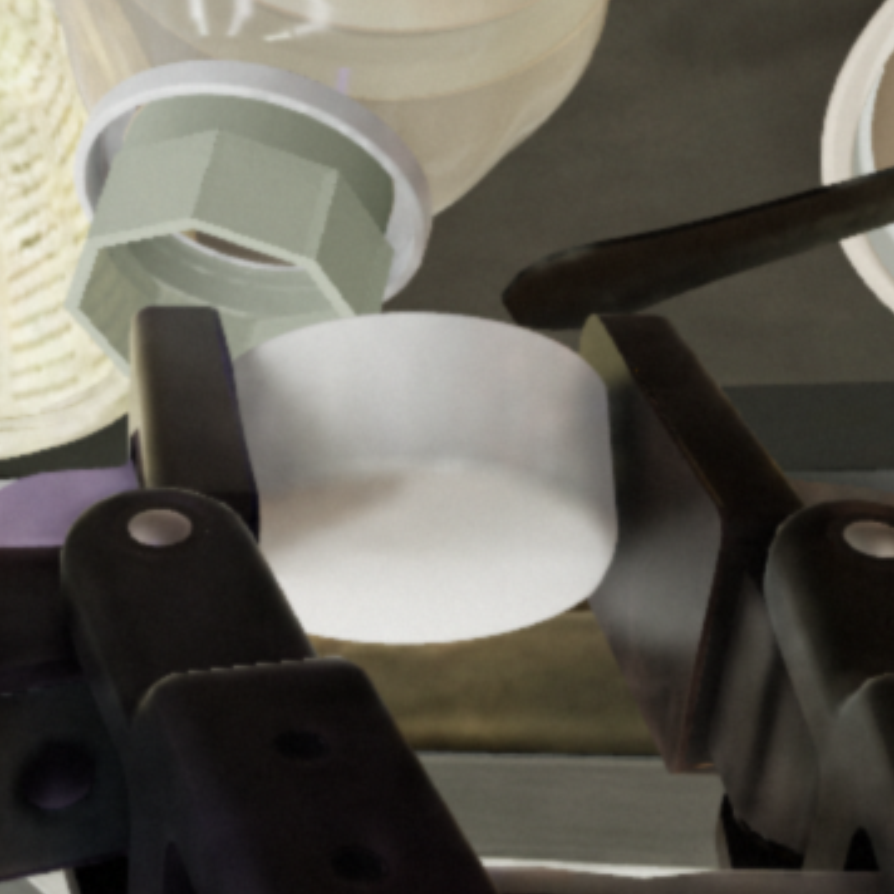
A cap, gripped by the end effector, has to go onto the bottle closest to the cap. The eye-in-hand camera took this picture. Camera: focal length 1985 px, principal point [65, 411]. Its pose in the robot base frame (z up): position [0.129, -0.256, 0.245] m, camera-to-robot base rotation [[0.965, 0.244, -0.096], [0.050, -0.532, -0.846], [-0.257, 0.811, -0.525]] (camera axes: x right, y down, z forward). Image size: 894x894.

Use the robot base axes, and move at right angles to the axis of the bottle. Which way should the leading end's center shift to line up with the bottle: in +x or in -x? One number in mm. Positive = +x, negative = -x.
-17.5
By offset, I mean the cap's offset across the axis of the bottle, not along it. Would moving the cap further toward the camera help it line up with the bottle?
No
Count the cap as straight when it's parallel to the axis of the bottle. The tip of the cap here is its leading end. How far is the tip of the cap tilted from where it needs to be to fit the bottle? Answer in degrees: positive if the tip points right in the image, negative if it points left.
-11°
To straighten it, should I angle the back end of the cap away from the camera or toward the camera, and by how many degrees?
Toward the camera, 4 degrees
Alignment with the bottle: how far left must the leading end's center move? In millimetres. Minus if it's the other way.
17.6
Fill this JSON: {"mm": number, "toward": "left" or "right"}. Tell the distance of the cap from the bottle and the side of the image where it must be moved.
{"mm": 17.6, "toward": "left"}
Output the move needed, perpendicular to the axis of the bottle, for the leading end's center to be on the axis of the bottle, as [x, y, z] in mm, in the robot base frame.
[-17.5, -6.0, 0.0]
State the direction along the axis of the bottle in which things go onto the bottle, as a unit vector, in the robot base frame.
[0.00, 0.00, -1.00]
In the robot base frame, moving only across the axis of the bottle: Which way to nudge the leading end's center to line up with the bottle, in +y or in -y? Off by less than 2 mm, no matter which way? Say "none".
-y
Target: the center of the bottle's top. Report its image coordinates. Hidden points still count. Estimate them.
[215, 324]
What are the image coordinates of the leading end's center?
[401, 417]
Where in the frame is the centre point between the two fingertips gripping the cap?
[387, 410]
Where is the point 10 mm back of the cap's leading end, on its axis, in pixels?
[403, 524]
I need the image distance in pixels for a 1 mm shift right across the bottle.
11.1
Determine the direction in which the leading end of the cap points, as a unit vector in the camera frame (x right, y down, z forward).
[0.06, -0.87, 0.48]
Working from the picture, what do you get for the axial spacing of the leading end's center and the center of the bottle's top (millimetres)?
9.0
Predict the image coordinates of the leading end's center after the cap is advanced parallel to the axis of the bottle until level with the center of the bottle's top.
[419, 333]
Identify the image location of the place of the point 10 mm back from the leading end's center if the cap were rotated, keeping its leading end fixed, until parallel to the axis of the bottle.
[380, 517]
